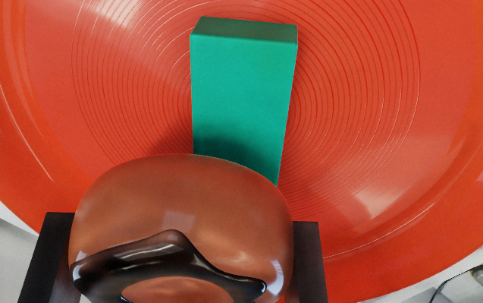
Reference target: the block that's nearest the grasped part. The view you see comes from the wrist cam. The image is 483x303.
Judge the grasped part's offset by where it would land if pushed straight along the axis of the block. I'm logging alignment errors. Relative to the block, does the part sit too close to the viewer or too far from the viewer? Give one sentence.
It sits too far from the viewer.

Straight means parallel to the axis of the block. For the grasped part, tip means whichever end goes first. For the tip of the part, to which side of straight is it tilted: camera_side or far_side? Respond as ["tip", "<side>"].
["tip", "camera_side"]

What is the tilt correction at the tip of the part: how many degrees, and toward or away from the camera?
13° away from the camera

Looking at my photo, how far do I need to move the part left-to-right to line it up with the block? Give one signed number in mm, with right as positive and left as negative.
+9.0 mm

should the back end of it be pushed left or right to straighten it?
left

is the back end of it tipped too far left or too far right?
right
